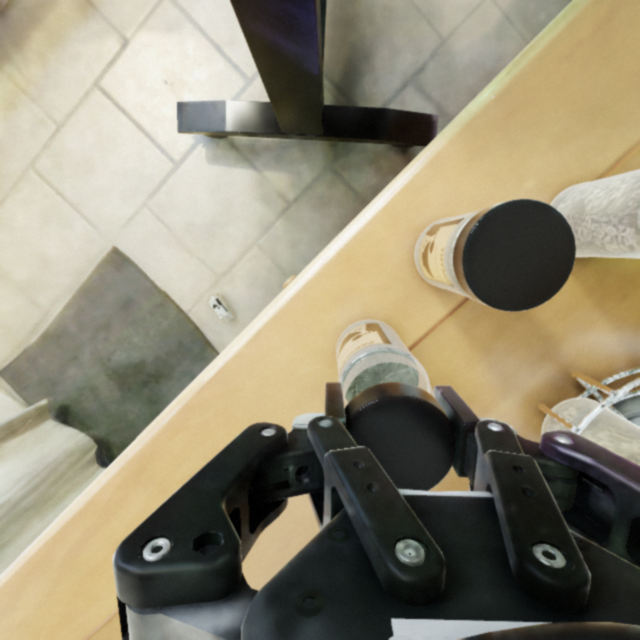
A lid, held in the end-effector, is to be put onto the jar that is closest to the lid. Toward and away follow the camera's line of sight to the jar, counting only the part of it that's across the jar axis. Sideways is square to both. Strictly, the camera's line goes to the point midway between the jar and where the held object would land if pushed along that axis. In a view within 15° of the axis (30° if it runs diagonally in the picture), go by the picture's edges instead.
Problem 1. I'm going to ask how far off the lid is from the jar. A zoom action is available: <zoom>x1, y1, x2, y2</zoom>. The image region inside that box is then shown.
<zoom>260, 320, 480, 540</zoom>
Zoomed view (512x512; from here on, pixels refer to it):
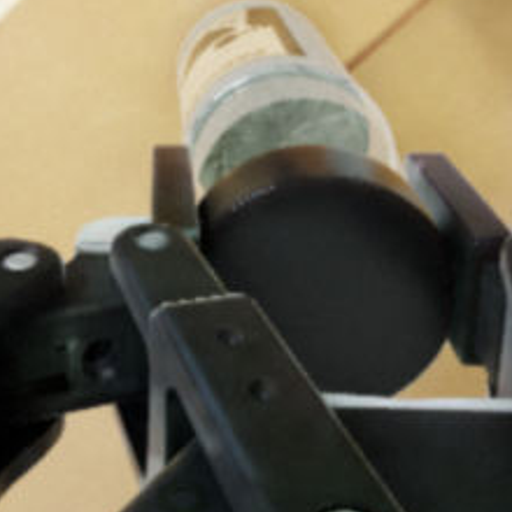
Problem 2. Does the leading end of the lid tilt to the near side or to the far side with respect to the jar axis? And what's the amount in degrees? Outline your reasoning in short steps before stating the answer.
If it were straight, the lid would be seen about 29° from end-on
It's seen about 33° from end-on
Its tail end leans 33 - 29 = 4° to the far side, so its leading end points to the near side
Final answer: Near side, 4°
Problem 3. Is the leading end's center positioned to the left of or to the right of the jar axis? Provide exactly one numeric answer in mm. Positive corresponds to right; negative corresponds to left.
-2.6
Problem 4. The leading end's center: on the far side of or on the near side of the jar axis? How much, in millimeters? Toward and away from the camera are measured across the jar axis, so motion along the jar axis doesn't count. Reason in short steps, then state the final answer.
Leading end at (308, 260), jar at (289, 170)
Gap along the axis ≈ 26.3 mm
Pushed straight on, it lands at (286, 197)
Its miss has a component of 24.9 px to the far side
Scale that way ≈ 4.59 px/mm
Offset = 24.9 / 4.59 = 5.4 mm
Final answer: Far side, 5.4 mm
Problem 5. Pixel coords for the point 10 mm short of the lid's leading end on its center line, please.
(317, 294)
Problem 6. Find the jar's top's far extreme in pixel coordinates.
(323, 263)
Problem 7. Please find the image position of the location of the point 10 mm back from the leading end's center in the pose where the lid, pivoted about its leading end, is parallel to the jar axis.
(318, 290)
